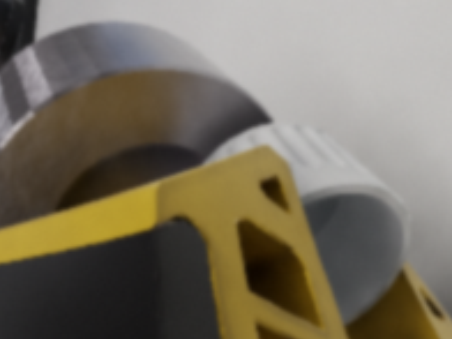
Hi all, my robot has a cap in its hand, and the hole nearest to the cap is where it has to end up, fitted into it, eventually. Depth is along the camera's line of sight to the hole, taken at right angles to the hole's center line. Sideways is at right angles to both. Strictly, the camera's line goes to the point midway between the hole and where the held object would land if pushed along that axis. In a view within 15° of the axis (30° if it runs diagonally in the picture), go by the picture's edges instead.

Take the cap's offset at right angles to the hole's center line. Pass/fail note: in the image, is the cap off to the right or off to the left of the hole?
Off to the right
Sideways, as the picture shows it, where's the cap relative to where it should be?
Too far right
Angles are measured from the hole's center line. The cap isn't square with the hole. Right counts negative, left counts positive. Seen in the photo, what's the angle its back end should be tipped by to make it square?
-7°
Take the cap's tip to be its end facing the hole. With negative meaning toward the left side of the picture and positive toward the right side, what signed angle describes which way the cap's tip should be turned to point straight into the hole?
-7°
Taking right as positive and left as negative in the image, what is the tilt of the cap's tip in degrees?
7°
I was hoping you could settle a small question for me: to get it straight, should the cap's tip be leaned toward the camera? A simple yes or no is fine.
Yes
